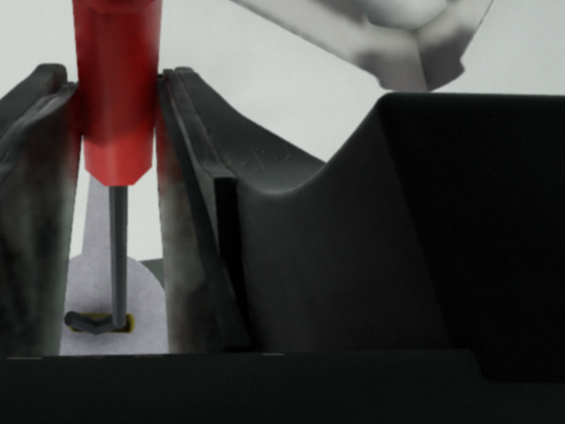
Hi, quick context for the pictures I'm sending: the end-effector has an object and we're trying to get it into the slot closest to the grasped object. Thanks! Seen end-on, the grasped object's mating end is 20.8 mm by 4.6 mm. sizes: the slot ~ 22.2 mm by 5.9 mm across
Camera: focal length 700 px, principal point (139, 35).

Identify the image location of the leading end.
(97, 329)

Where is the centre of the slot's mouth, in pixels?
(100, 322)

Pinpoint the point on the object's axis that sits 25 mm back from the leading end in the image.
(95, 302)

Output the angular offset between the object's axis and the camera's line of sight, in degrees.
18.5

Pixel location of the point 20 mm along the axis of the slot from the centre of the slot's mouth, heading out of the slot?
(101, 313)

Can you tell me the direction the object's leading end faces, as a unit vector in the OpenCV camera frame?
[-0.02, 0.66, 0.75]

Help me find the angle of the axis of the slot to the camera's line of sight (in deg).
8.6

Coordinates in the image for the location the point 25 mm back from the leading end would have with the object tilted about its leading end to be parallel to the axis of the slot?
(98, 317)

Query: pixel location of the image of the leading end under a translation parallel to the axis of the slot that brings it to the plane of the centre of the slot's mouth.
(96, 331)

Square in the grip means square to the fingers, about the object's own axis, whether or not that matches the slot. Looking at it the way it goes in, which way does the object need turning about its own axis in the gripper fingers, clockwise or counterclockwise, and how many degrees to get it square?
3.1° clockwise

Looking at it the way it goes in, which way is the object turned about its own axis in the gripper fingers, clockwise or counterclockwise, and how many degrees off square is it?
3.1° counterclockwise

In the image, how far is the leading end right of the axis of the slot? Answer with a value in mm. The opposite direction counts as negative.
-1.3

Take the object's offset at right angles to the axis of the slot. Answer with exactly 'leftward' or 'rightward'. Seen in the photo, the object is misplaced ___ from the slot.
leftward

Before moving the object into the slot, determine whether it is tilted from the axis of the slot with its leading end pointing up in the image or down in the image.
Down

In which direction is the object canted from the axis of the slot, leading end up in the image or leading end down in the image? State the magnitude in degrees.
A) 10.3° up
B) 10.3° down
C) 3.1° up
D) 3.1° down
B

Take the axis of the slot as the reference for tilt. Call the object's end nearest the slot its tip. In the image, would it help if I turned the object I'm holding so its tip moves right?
No

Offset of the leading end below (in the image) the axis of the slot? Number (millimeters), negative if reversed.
2.9

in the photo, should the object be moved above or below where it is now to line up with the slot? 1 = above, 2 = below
1

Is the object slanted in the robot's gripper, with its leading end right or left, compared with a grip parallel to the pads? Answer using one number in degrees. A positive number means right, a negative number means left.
-0.2

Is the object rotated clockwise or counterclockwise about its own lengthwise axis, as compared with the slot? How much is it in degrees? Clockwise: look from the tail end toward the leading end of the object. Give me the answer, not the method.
3.3° counterclockwise
